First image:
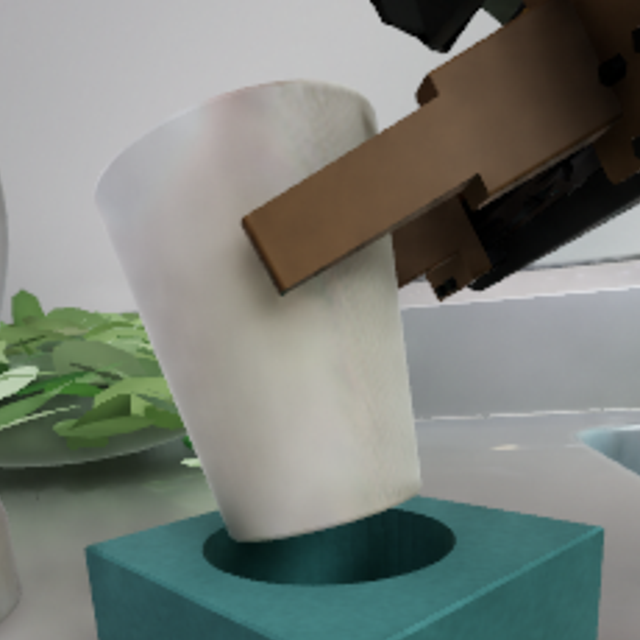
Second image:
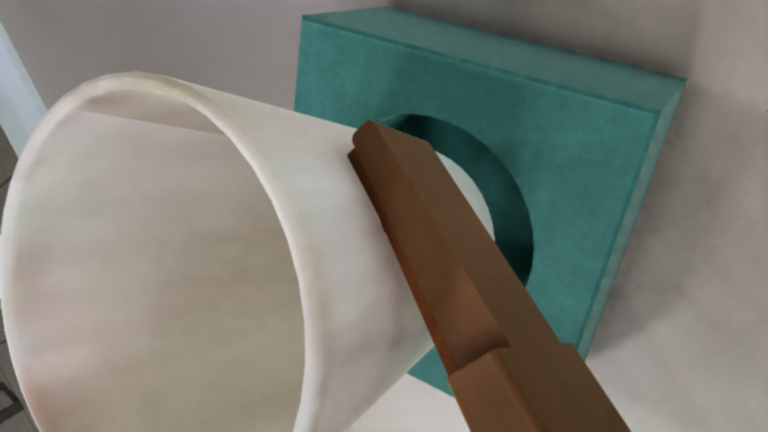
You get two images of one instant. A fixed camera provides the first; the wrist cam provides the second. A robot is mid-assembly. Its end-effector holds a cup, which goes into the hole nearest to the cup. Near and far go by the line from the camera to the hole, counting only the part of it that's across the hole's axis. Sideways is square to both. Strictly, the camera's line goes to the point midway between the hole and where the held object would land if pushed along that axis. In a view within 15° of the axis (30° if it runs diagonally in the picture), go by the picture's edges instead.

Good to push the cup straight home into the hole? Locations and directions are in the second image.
No. Tilt the cup's rear end 11° toward the bottom of the picture and 9° further from the camera, pivoting on its leading end. Then push it straight in.
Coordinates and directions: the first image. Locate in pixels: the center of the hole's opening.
[325, 537]
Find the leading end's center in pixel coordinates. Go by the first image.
[324, 512]
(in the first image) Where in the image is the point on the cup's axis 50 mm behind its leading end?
[266, 291]
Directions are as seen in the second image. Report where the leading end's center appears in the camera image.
[406, 240]
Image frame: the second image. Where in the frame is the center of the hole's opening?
[418, 231]
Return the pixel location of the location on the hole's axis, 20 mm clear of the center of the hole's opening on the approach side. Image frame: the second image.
[375, 262]
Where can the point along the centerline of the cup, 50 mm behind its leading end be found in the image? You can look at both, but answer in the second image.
[262, 276]
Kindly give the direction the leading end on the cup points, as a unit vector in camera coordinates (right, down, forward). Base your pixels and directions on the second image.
[0.51, -0.09, 0.86]
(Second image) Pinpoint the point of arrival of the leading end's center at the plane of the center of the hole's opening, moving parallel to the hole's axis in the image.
[418, 231]
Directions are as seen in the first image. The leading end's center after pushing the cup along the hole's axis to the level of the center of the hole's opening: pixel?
[325, 537]
